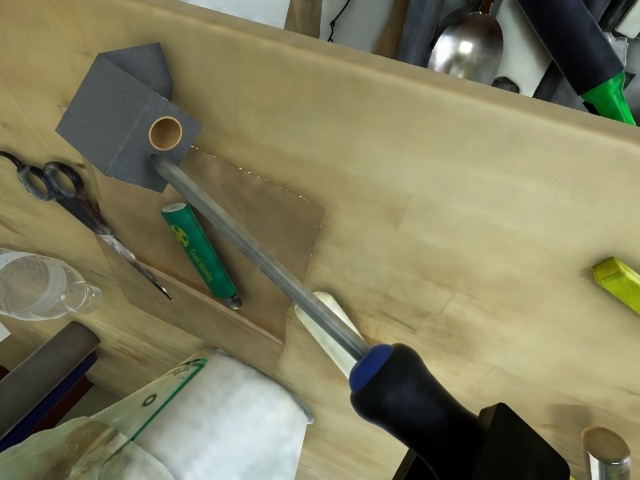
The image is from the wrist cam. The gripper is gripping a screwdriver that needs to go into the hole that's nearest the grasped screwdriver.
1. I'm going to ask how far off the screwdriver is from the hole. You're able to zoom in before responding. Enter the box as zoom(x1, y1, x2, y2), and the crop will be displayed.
zoom(100, 70, 220, 190)
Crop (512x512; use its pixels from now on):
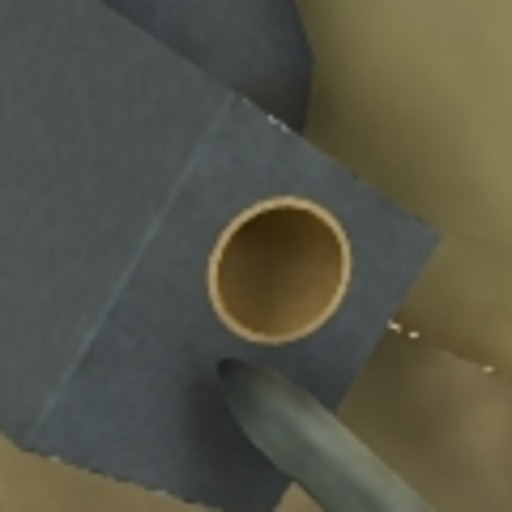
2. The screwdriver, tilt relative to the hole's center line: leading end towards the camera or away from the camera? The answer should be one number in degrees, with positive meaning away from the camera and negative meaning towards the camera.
-8
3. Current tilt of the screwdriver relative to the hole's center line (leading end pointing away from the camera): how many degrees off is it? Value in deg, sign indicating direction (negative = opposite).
-8
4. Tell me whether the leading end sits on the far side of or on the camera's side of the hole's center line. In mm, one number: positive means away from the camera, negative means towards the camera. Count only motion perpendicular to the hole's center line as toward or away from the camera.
-2.7
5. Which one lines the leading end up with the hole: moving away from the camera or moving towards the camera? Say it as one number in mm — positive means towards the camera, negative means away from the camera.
-2.7
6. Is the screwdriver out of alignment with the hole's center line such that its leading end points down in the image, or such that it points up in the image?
Up
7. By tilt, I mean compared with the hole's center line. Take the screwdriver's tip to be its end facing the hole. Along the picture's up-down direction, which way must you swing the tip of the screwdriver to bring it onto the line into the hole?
Downward
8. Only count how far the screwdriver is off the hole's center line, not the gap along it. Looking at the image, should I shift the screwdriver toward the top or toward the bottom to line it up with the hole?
Shift it toward the top of the image.
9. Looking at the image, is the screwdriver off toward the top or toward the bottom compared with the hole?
It's off toward the bottom of the image.
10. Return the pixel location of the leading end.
(224, 363)
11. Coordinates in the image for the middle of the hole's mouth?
(282, 272)
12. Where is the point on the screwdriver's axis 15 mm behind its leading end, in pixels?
(337, 471)
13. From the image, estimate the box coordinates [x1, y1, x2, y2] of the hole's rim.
[217, 206, 343, 335]
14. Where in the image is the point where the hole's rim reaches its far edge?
(326, 309)
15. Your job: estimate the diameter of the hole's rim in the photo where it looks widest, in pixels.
135 px
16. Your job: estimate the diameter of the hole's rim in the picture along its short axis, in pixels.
120 px
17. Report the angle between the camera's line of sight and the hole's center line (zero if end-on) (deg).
40°
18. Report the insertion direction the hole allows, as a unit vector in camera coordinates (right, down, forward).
[-0.77, -0.55, 0.33]
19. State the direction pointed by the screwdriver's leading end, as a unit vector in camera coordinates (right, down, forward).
[-0.73, -0.65, 0.19]
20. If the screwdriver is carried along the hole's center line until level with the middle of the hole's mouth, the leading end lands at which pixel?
(192, 338)
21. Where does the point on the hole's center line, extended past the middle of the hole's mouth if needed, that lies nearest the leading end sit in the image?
(314, 296)
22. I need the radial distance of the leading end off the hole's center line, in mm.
9.8 mm
